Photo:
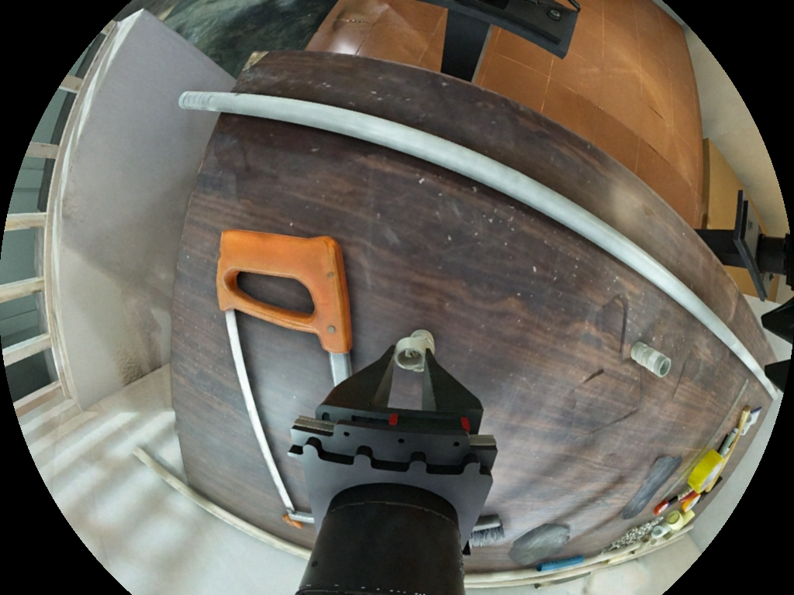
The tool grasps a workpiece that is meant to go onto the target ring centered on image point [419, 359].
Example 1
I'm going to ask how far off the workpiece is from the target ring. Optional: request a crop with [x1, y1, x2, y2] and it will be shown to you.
[360, 290, 470, 400]
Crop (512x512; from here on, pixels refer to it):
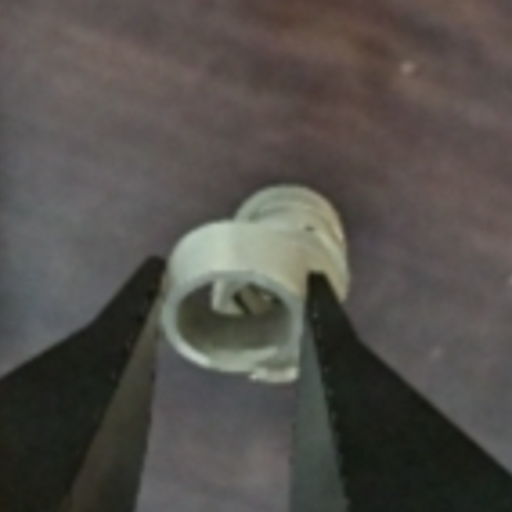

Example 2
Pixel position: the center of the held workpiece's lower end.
(238, 274)

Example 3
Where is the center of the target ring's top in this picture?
(278, 322)

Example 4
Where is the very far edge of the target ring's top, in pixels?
(277, 382)

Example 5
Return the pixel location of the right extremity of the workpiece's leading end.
(309, 276)

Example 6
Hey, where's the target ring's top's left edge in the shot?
(211, 322)

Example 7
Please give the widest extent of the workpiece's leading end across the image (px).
142 px

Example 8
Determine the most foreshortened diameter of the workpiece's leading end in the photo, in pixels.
103 px

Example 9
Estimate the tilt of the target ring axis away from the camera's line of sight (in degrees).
23.3°

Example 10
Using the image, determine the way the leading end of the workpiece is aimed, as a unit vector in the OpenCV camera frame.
[0.10, -0.53, 0.84]

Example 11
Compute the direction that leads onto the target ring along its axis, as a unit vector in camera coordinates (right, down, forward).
[0.07, -0.18, 0.98]

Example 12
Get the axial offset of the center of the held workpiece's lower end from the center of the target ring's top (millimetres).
10 mm

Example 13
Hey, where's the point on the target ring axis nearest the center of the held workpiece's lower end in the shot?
(278, 348)

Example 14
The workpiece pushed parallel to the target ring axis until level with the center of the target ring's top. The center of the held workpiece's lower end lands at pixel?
(239, 251)

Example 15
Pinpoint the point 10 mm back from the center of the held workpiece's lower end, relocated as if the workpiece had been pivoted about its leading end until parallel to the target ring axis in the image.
(237, 299)

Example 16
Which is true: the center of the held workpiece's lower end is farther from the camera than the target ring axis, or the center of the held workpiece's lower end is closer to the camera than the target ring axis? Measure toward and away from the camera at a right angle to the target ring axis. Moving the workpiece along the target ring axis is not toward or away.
Closer

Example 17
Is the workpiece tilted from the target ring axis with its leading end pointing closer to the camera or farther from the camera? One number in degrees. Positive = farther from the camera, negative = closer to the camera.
-21.9

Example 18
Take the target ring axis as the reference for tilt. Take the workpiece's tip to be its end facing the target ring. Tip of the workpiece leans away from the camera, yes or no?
No

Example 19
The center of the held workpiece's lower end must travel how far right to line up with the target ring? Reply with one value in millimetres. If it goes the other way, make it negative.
6

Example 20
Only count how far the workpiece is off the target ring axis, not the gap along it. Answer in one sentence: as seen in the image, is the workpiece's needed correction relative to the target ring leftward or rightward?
Its needed correction is rightward.
